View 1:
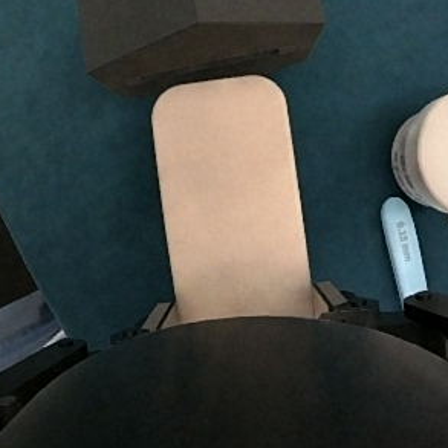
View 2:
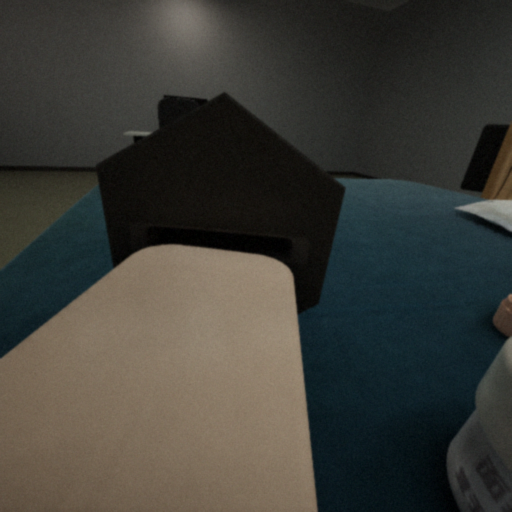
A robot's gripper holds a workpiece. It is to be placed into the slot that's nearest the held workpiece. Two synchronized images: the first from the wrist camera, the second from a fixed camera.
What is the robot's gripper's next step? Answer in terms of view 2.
Swing the workpiece's tail end 4.3° right, pivoting on its leading end. Shift the workpiece 1.0 mm left and 2.2 mm closer to the camera. Then push it straight in.
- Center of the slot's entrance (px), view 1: [210, 64]
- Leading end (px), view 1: [214, 80]
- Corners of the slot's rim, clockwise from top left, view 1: [139, 77], [280, 47], [278, 53], [144, 82]
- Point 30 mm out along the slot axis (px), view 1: [226, 142]
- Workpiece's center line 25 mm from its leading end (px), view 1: [223, 145]
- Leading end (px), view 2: [219, 256]
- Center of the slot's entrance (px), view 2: [220, 243]
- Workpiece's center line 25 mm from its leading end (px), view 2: [199, 295]
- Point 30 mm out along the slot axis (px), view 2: [204, 288]
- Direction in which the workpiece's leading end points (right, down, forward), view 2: [0.08, -0.41, 0.91]
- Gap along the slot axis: 5.9 mm
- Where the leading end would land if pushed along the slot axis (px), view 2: [221, 249]
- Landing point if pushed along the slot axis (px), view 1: [211, 65]
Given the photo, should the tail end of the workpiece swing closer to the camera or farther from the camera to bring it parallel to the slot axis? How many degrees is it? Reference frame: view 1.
1.1° farther
